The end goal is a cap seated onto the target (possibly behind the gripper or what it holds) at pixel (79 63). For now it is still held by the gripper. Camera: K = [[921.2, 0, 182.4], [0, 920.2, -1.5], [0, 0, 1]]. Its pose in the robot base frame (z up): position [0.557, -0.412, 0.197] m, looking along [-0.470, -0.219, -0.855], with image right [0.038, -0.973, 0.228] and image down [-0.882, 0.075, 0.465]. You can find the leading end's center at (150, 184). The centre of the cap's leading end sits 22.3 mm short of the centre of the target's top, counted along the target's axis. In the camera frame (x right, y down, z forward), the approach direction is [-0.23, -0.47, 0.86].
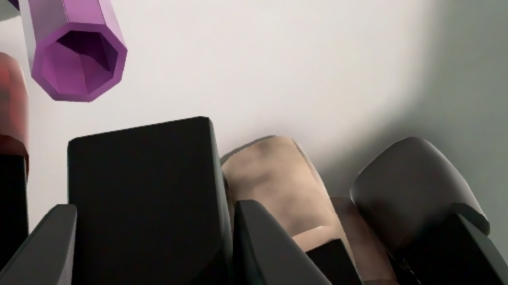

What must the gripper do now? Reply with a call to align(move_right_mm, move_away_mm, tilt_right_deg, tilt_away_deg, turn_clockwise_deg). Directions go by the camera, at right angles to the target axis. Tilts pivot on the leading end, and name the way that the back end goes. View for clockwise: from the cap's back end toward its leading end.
align(-5.1, -7.7, 9, 3, 0)

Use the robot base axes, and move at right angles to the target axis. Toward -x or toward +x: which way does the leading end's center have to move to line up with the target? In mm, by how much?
+x, 6.4 mm

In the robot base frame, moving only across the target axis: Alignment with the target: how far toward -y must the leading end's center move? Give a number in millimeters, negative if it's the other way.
-6.7

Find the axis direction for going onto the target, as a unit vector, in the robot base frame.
[0.00, 0.00, -1.00]

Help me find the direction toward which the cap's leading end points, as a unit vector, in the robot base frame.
[-0.01, -0.16, -0.99]

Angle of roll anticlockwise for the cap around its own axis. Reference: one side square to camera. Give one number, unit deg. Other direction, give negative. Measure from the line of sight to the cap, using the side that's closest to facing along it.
+7.1
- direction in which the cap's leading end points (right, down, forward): [-0.07, -0.46, 0.89]
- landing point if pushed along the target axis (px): (122, 94)
